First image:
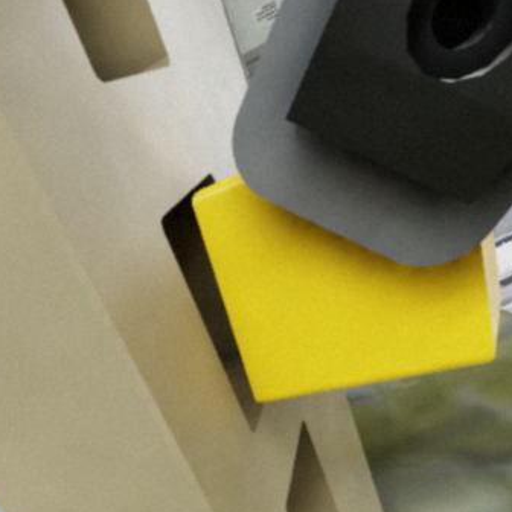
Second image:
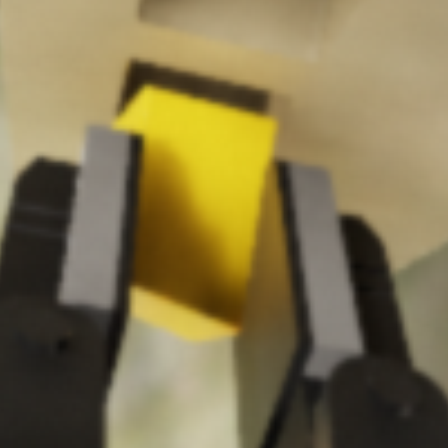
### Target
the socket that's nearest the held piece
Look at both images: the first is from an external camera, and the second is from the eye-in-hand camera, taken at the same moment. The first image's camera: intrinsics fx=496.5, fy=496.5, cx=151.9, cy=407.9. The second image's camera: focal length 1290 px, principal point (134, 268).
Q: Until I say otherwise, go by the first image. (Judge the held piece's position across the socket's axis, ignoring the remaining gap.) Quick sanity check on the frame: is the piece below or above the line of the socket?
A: Above

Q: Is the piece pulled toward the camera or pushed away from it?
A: pulled

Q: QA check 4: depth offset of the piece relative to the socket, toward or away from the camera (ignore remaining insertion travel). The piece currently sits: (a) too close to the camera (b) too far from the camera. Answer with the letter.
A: a

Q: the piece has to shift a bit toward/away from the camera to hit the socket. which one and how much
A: away, 1 mm
